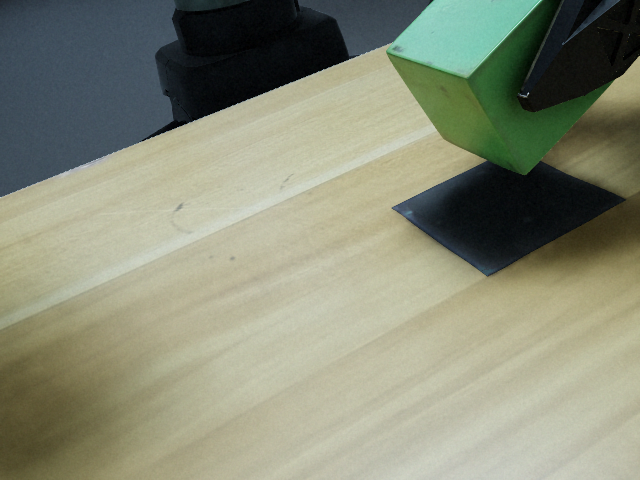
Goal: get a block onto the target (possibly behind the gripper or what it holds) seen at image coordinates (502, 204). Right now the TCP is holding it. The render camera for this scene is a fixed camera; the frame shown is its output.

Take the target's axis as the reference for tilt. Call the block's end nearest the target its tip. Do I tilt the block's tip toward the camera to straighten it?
Yes.
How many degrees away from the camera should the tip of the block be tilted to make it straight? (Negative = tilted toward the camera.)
-15°
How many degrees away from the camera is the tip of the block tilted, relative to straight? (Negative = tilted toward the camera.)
15°
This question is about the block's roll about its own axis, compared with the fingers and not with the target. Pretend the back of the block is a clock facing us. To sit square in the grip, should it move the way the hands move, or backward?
It should move backward, 3°.
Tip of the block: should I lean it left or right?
Left.
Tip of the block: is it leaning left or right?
Right.
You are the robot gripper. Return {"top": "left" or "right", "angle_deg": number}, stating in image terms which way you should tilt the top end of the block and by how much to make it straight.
{"top": "right", "angle_deg": 21}
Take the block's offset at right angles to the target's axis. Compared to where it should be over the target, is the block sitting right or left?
right
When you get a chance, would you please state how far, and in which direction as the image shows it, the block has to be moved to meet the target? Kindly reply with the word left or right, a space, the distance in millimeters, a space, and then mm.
left 8 mm
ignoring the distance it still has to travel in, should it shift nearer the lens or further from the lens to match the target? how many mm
nearer the lens, 12 mm
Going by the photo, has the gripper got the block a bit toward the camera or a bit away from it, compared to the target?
A bit away from the camera, 12 mm.
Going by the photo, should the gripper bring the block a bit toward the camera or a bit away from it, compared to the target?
A bit toward the camera, 12 mm.
